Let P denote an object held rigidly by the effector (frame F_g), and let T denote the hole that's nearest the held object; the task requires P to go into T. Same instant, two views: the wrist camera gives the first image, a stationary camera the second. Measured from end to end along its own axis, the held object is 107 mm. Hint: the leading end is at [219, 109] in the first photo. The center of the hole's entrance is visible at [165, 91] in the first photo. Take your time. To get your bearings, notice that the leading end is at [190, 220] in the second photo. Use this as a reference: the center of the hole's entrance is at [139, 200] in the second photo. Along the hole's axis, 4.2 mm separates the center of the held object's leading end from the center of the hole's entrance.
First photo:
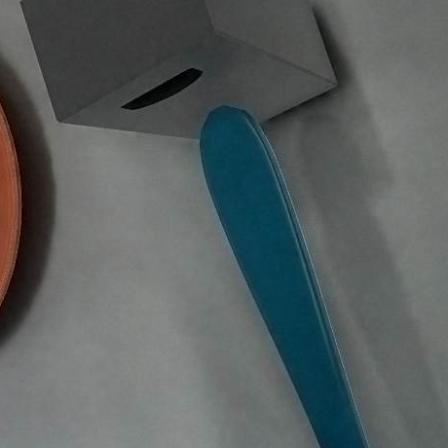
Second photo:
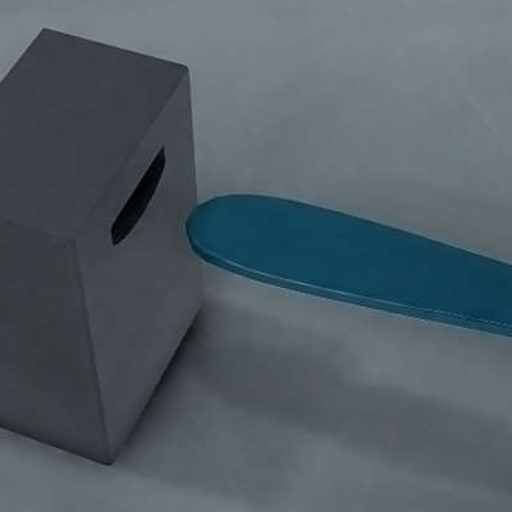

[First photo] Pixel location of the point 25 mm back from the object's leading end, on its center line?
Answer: [276, 254]
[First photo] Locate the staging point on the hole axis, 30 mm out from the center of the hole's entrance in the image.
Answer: [225, 276]
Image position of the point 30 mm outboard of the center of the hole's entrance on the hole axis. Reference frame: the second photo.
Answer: [382, 273]
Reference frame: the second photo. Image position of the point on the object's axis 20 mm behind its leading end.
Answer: [346, 266]
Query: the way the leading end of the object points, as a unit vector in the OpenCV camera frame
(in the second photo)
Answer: [-0.94, -0.27, 0.22]
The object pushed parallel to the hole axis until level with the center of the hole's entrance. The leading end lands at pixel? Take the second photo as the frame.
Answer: [158, 211]
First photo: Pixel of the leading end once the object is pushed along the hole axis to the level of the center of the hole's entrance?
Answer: [211, 85]
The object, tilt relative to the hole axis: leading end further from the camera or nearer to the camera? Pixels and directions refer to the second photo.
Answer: Nearer
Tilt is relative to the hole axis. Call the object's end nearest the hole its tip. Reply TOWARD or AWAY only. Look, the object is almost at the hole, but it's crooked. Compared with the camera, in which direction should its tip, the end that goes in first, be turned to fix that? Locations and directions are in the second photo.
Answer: AWAY
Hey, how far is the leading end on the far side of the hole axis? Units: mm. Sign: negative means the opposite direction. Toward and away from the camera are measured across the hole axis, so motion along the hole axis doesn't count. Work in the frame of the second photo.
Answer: 7.7
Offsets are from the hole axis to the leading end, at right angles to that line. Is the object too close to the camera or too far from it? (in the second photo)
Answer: Too far
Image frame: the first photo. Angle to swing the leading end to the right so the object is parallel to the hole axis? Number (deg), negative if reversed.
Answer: 3
